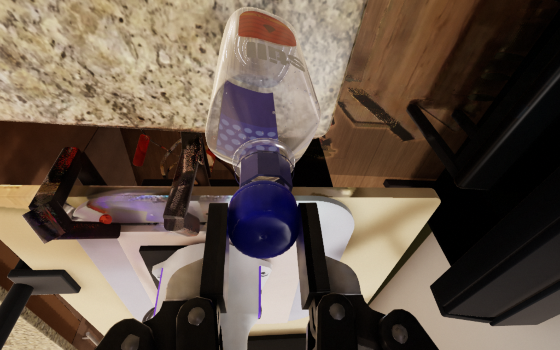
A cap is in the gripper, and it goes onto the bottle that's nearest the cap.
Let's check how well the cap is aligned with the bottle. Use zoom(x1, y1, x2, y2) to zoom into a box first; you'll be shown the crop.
zoom(200, 170, 320, 290)
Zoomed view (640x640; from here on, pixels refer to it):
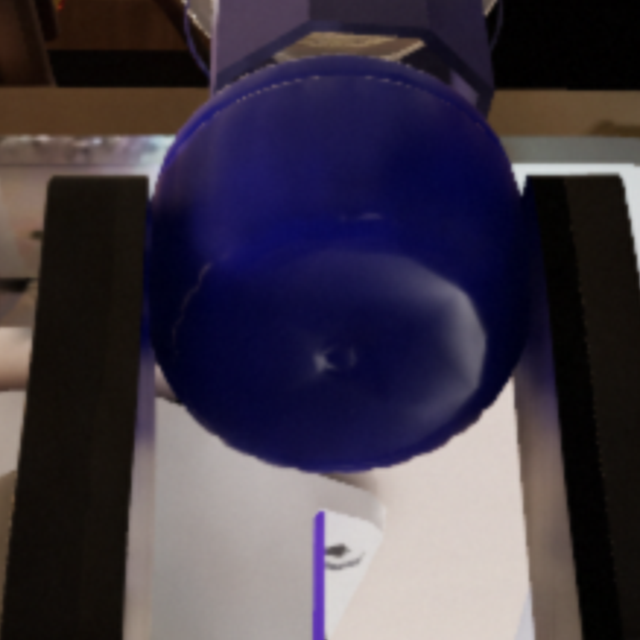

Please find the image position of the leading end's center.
(335,197)

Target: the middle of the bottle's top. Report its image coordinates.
(349,121)

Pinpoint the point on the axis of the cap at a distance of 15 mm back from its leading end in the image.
(341,310)

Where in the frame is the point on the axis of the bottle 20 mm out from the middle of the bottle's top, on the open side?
(359,305)

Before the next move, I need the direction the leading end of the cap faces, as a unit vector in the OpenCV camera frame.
[-0.09, -0.51, 0.86]

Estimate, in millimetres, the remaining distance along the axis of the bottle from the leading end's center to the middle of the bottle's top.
7.0 mm

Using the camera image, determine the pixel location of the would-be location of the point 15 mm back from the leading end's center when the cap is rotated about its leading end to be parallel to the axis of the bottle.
(340,342)

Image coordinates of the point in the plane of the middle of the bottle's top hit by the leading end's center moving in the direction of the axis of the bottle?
(332,137)

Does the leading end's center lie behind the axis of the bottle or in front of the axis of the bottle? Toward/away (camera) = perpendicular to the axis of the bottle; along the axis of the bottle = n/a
Behind

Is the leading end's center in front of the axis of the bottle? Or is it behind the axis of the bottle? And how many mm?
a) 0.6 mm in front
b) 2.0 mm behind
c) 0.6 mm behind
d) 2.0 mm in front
b

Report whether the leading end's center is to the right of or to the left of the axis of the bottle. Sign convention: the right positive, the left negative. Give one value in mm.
-1.6

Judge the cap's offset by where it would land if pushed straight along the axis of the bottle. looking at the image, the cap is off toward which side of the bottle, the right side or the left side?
the left side

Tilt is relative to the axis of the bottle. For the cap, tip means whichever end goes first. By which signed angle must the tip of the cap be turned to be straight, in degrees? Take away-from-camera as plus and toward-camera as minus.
-14°

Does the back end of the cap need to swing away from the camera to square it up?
Yes
